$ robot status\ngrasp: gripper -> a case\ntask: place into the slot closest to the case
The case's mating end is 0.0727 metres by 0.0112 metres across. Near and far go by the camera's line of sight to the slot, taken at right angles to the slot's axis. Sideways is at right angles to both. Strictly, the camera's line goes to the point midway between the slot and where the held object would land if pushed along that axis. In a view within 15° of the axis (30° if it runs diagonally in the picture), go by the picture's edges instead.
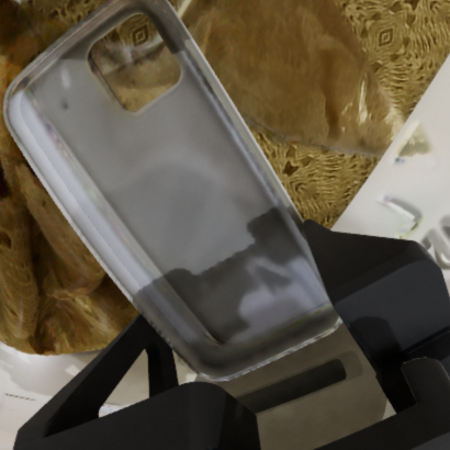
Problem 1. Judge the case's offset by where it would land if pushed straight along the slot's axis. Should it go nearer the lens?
No

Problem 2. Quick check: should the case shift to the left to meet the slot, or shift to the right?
It should shift to the left.

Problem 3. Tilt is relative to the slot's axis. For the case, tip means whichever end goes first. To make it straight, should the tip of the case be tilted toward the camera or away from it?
The tip should be tilted 14° away from the camera.
